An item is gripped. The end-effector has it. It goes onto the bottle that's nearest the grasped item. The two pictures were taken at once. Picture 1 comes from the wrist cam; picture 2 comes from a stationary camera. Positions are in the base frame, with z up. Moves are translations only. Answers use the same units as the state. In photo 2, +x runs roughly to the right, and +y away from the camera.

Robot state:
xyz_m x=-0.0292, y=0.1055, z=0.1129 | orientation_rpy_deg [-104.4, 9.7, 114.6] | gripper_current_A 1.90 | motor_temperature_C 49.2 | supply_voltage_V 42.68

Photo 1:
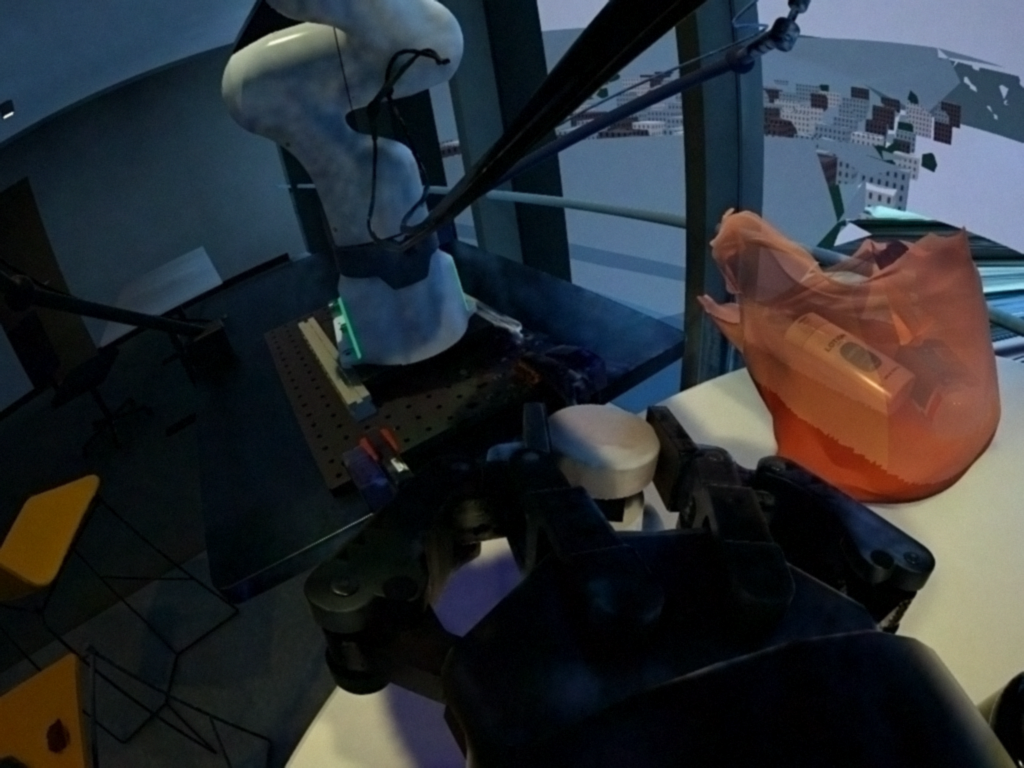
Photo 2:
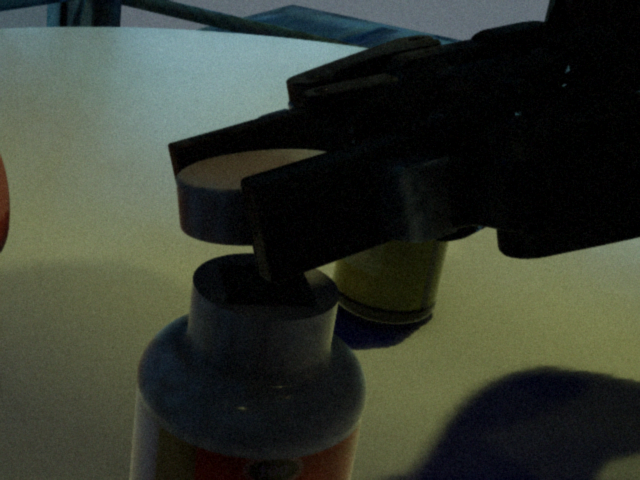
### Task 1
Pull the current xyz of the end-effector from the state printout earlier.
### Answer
x=-0.0292, y=0.1055, z=0.1129
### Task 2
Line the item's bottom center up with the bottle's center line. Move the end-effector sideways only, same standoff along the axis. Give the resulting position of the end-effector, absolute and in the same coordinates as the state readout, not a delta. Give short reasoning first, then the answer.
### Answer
Now at x=-0.0292, y=0.1055, z=0.1129
Move by x=0.0017, y=0.0000, z=0.0000
x: -0.0292 + 0.0017 = -0.0275
y: 0.1055 + 0.0000 = 0.1055
z: 0.1129 + 0.0000 = 0.1129
Answer: x=-0.0275, y=0.1055, z=0.1129
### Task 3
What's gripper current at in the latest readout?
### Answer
1.90 A
